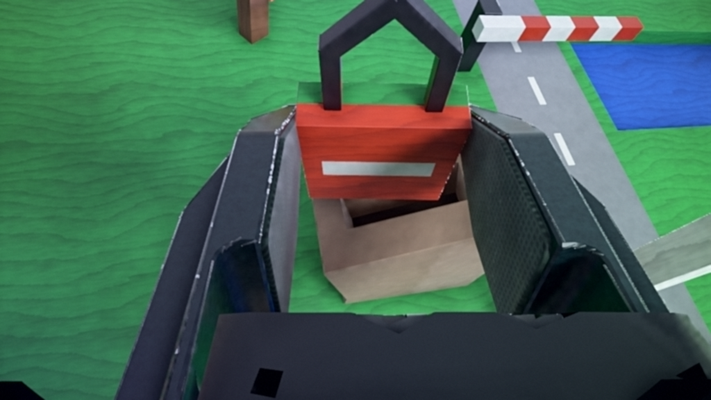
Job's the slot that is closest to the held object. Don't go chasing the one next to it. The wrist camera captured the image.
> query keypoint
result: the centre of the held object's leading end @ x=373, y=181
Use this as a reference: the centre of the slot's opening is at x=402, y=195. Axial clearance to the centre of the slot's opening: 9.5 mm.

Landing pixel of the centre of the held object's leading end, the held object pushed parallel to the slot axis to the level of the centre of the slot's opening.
x=377, y=194
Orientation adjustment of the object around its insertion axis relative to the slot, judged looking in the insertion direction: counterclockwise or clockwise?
counterclockwise
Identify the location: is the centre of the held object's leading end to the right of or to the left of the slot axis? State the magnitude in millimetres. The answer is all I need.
7.7 mm left
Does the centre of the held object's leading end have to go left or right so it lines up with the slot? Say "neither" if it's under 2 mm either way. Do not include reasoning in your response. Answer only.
Right
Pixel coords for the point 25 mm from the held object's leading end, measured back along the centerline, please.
x=379, y=136
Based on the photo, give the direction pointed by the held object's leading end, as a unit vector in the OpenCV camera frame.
[-0.02, 0.40, 0.92]
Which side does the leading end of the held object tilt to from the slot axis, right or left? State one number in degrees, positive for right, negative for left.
-10
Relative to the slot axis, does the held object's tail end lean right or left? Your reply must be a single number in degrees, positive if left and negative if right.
-10
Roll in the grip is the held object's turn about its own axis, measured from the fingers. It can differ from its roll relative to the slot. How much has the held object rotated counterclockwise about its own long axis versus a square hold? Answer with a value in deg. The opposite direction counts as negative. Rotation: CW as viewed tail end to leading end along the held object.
-2
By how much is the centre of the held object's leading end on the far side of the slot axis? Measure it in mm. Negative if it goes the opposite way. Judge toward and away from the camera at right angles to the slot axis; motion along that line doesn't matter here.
2.4
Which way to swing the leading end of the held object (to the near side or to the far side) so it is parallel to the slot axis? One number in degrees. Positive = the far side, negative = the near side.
-3
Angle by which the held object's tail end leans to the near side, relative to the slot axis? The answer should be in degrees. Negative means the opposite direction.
3
